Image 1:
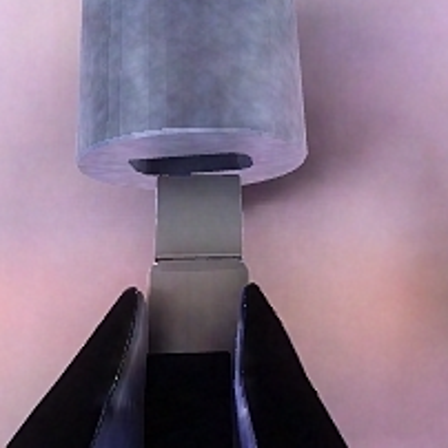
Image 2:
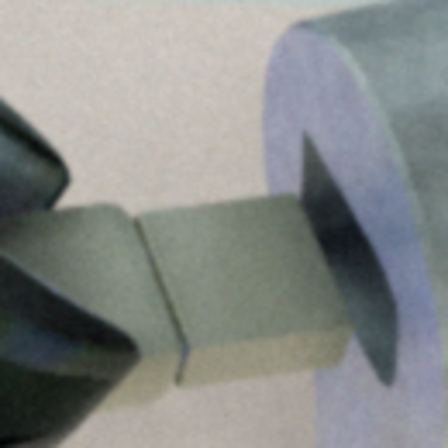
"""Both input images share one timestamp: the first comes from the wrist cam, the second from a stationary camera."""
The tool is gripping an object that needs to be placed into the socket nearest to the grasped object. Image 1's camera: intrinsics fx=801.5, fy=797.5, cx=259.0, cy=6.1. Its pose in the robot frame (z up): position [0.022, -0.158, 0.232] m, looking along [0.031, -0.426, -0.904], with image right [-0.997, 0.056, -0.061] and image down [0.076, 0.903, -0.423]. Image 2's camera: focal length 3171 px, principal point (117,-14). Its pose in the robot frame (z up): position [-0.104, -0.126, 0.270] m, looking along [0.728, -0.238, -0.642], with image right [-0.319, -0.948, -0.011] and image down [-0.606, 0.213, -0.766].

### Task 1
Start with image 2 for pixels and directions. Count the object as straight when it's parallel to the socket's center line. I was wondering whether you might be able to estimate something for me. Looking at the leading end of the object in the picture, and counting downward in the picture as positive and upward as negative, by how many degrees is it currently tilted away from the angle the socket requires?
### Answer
+6°

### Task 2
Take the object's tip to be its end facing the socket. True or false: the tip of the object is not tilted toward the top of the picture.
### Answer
True

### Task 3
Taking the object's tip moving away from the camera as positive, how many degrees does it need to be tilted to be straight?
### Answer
-6°

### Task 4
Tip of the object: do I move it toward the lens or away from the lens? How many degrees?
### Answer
Toward the lens, 6°

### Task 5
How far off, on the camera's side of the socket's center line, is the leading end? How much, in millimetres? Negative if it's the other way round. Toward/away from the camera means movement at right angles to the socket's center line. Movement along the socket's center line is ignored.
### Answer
0.8

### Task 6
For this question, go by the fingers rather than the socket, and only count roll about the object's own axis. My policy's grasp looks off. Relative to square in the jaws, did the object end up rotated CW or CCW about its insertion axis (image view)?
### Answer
CW

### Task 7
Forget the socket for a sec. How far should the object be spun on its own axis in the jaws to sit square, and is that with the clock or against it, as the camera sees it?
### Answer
6 degrees against the clock

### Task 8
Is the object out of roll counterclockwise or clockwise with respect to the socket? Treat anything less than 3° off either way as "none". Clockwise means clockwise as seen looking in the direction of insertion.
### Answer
Clockwise
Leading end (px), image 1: (198,179)
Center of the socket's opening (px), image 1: (193,164)
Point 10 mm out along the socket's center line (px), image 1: (194,234)
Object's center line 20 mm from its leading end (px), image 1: (199,323)
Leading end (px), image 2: (320,277)
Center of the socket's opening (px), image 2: (347,264)
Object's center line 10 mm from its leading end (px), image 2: (182,296)
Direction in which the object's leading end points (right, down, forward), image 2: [0.94, -0.10, 0.33]
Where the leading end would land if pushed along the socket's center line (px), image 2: (352,269)
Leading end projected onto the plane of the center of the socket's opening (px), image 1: (198,163)
